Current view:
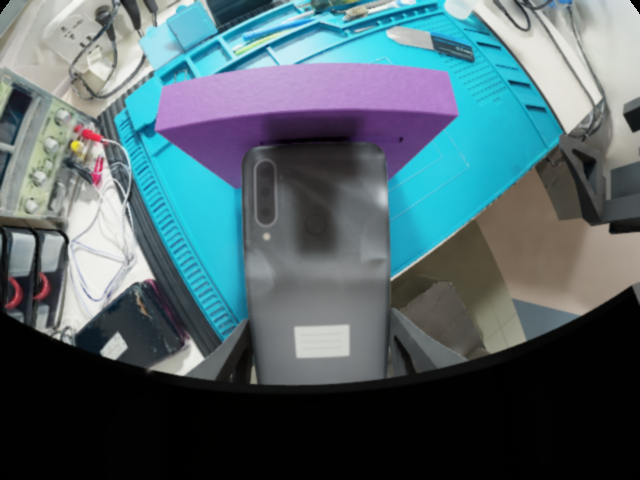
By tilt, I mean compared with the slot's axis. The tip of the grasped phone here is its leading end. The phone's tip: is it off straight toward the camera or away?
Toward, by 4°.
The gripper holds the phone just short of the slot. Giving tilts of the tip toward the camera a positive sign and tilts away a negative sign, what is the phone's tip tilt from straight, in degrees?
+4°
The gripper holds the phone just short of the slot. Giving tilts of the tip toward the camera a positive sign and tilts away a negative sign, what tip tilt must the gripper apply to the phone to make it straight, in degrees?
-4°
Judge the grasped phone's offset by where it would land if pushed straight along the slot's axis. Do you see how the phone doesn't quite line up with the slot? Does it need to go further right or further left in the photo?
It needs to go further right.
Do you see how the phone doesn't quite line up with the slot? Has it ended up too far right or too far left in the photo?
It's ended up too far left.
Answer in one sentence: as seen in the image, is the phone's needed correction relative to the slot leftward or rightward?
Its needed correction is rightward.
